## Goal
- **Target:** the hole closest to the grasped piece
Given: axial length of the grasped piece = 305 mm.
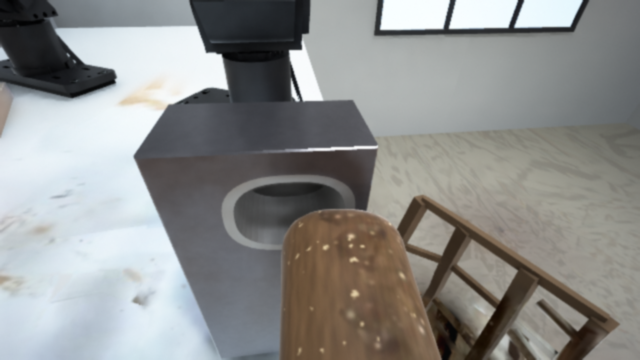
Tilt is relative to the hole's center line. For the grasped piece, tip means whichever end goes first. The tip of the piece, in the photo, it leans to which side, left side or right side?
right
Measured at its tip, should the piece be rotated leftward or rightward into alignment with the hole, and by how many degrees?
Leftward, 4.8°
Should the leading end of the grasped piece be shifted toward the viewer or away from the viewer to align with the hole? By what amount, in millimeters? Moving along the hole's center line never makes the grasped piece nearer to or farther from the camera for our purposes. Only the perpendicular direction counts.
toward, 3.4 mm
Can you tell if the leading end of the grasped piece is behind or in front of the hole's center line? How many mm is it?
behind, 3.4 mm
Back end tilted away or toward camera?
toward
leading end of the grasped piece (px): (338, 233)
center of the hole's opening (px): (290, 215)
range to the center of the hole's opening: 8.5 cm
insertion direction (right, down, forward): [-0.13, -0.61, 0.78]
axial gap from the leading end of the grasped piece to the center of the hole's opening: 6.5 mm
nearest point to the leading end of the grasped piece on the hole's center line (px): (291, 232)
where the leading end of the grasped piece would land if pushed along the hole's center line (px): (334, 216)
